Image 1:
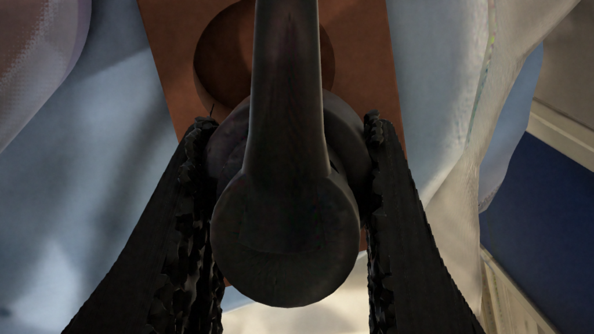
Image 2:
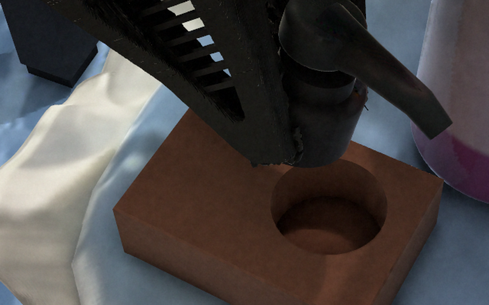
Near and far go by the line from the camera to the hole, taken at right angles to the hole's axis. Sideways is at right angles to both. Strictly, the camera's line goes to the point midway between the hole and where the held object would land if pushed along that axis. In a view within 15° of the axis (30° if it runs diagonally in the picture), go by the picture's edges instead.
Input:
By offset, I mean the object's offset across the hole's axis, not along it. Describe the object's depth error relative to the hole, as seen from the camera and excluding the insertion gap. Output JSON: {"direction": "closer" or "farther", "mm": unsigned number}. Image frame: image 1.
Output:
{"direction": "farther", "mm": 10.5}
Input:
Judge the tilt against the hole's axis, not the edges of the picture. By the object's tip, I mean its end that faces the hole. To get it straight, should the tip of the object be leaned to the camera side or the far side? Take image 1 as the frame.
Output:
Lean it 13° to the camera side.
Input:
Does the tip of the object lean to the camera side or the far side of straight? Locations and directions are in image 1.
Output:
It leans to the far side, by 13°.
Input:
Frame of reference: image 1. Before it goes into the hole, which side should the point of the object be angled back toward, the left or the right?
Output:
It should be angled back toward the left.
